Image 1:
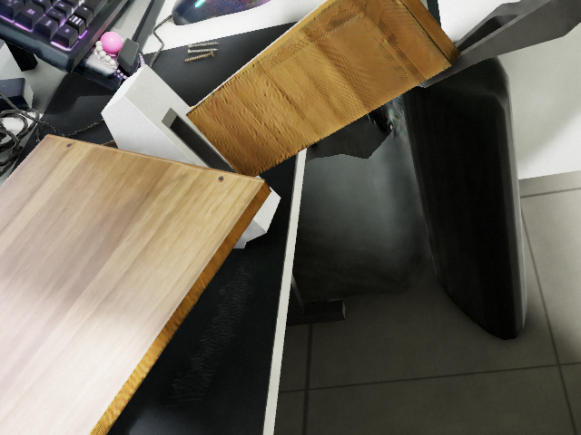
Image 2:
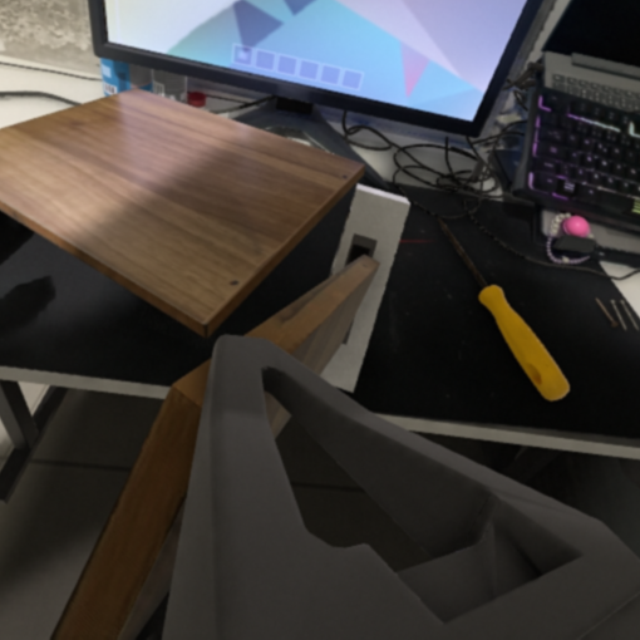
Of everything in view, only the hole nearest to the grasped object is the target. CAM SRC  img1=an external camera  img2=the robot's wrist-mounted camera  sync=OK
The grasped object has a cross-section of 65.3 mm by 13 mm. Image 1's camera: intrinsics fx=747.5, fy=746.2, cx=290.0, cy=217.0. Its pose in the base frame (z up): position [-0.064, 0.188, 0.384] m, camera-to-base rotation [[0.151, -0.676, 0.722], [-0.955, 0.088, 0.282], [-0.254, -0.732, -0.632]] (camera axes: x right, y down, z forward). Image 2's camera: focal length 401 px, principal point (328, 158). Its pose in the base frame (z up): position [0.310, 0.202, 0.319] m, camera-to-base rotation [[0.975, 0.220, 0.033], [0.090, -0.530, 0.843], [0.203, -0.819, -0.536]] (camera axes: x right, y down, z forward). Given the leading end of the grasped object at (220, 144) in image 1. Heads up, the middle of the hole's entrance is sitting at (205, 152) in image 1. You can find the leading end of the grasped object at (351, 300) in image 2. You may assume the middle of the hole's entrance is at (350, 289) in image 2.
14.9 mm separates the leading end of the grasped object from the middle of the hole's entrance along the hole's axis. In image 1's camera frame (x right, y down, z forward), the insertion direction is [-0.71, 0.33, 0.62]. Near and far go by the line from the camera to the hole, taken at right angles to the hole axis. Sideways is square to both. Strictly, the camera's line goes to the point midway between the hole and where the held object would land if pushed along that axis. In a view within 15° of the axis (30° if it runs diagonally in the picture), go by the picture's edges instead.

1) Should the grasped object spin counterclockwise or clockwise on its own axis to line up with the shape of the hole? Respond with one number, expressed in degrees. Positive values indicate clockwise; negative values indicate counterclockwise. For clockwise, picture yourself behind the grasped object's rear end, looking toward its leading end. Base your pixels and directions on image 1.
-9.3
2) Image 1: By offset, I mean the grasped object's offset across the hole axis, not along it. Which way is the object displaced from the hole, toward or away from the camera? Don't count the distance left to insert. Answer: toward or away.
away
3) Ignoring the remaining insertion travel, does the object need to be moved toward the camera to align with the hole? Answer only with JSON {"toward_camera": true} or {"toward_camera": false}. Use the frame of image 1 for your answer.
{"toward_camera": true}
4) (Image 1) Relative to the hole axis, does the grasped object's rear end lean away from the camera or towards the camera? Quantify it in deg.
Towards, 13.8°
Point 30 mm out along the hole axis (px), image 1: (232, 136)
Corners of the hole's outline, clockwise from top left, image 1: (177, 115), (239, 176), (233, 189), (169, 127)
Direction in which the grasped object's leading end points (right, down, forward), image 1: [-0.56, 0.25, 0.79]
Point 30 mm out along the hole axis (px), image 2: (347, 307)
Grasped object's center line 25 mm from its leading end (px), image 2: (343, 309)
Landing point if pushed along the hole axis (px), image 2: (352, 292)
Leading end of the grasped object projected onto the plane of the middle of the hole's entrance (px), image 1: (207, 152)
